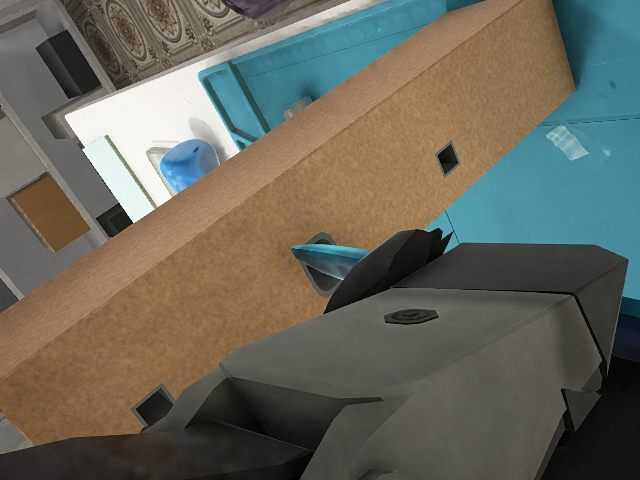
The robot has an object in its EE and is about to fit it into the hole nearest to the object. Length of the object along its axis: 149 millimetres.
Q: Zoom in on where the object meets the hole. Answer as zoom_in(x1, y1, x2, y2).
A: zoom_in(190, 170, 390, 370)
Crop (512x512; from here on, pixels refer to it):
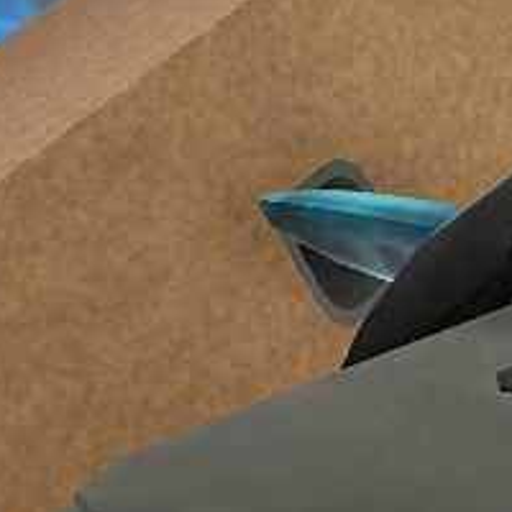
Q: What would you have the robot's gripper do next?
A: Move the object 1.17 cm away from the viewer. Then guide it straight in.
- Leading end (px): [269, 211]
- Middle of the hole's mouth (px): [344, 243]
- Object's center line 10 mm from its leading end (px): [333, 226]
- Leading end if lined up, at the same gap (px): [368, 248]
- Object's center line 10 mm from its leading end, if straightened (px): [333, 225]
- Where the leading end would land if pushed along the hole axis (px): [247, 206]
